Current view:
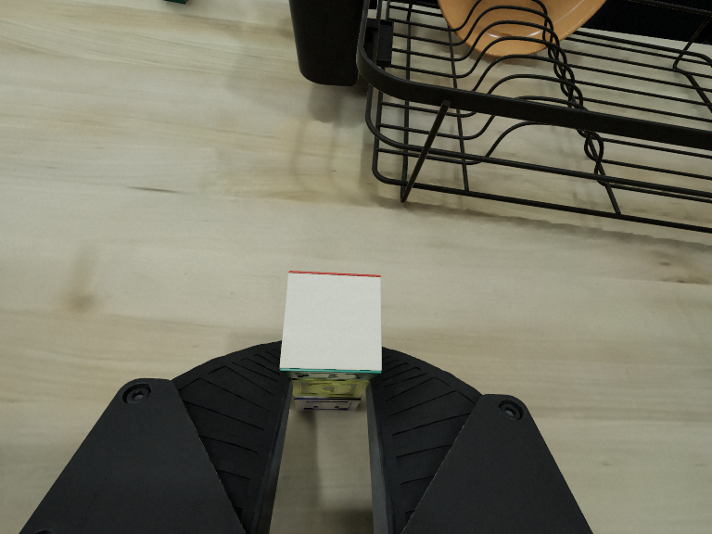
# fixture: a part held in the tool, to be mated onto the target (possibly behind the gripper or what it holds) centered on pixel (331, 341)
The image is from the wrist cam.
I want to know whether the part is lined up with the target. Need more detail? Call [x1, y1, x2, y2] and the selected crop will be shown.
[260, 260, 410, 410]
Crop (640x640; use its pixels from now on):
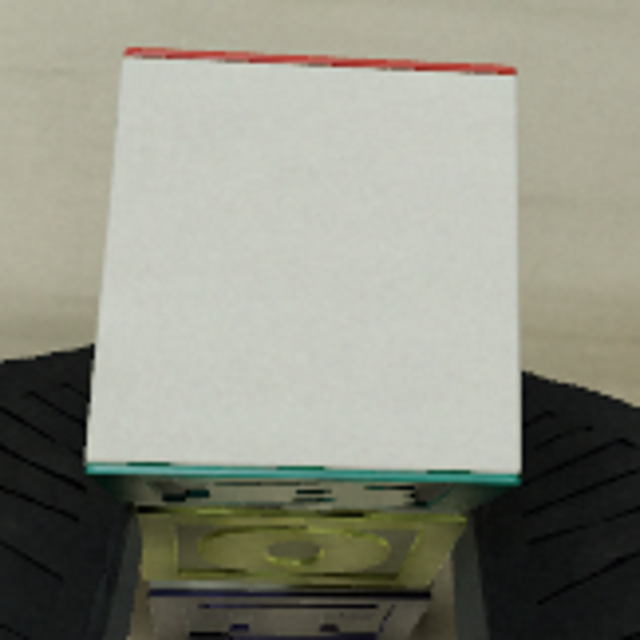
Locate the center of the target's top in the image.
(307, 348)
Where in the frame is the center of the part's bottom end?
(303, 329)
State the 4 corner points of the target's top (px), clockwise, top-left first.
(158, 187), (466, 203), (470, 525), (126, 514)
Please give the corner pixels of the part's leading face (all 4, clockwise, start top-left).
(149, 158), (467, 171), (466, 512), (121, 503)
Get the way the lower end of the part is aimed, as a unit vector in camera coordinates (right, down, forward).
[-0.09, 0.36, 0.93]
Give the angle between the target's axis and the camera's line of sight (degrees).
19°
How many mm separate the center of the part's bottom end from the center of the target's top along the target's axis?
4.8 mm
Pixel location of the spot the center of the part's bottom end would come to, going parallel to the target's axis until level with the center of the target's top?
(300, 347)
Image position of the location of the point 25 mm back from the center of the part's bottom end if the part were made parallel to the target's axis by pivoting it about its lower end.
(320, 215)
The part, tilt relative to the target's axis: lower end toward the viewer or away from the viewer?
Away
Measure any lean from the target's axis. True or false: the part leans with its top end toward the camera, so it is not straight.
True
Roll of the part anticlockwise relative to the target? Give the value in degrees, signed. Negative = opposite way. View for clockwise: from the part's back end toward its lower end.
0
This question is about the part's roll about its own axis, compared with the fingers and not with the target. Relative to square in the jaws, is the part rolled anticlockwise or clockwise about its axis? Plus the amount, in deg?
Anticlockwise, 1°
